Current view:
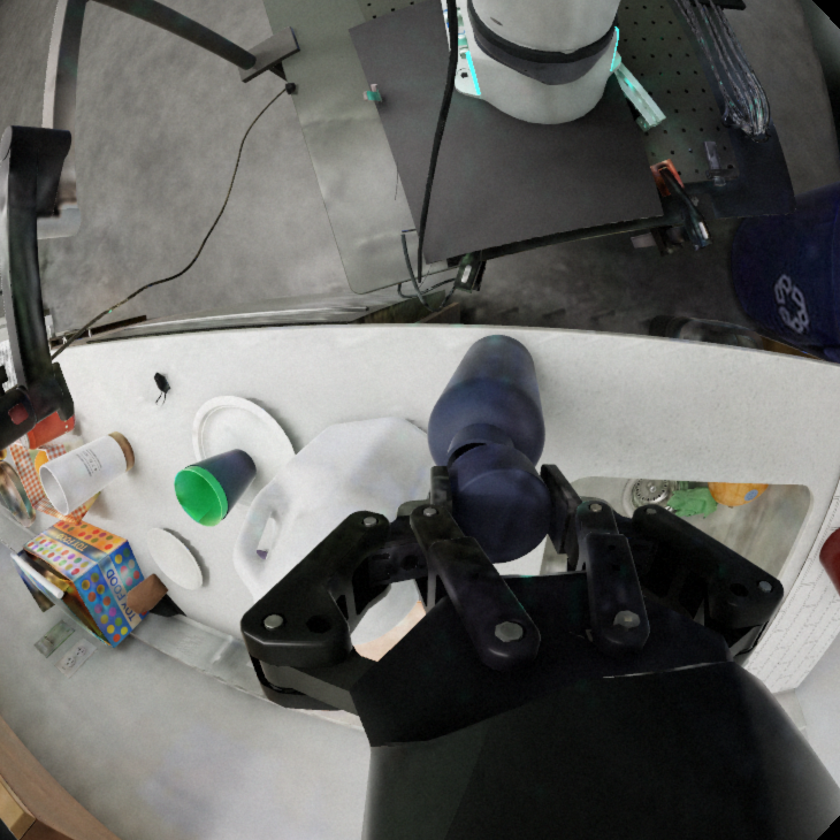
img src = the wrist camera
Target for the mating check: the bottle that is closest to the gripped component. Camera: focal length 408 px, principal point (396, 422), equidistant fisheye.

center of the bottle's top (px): (478, 472)
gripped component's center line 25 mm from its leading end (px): (500, 517)
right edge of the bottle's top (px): (514, 478)

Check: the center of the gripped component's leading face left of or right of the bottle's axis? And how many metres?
right, 0.0071 m
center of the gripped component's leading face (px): (490, 488)

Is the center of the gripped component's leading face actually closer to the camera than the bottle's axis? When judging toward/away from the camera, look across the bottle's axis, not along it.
yes

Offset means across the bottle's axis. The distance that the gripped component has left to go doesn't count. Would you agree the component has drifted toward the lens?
Yes

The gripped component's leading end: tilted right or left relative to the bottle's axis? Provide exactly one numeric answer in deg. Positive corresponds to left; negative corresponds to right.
12.3

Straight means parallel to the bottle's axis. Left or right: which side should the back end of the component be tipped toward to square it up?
Left

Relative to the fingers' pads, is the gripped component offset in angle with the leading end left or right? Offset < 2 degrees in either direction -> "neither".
neither
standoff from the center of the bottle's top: 0.0250 m
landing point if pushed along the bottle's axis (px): (494, 463)
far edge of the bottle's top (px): (472, 502)

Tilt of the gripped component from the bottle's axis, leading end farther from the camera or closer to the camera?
farther

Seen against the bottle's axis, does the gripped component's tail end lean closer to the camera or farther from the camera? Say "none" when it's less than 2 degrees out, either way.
closer
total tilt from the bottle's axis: 13.6 degrees
